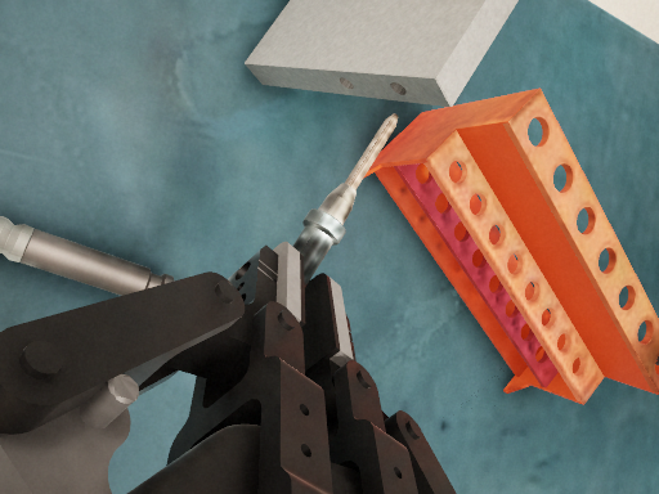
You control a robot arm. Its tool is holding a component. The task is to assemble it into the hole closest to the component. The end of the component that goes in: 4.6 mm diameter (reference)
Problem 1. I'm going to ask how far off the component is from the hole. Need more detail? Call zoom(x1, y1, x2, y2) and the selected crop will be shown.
zoom(340, 30, 490, 180)
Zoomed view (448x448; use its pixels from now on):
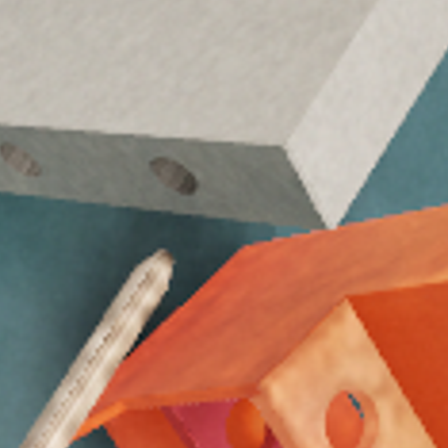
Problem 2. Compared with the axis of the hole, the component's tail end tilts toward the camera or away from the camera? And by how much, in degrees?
Toward, 7°
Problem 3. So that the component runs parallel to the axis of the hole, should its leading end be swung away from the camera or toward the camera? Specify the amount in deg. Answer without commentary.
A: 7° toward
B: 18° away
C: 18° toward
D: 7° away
A
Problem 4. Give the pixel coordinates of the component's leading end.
(165, 255)
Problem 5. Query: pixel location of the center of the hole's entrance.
(174, 175)
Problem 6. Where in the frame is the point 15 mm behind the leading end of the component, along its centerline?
(105, 349)
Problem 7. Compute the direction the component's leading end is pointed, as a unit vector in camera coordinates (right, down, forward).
[0.51, -0.81, 0.30]
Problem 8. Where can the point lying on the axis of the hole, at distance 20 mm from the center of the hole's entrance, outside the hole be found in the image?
(89, 305)
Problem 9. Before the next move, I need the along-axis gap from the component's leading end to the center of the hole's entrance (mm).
9.4 mm
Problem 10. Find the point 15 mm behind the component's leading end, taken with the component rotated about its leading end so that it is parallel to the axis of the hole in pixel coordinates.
(101, 354)
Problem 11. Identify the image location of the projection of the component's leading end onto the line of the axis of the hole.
(134, 236)
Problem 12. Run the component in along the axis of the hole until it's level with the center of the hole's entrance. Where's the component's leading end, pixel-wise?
(204, 195)
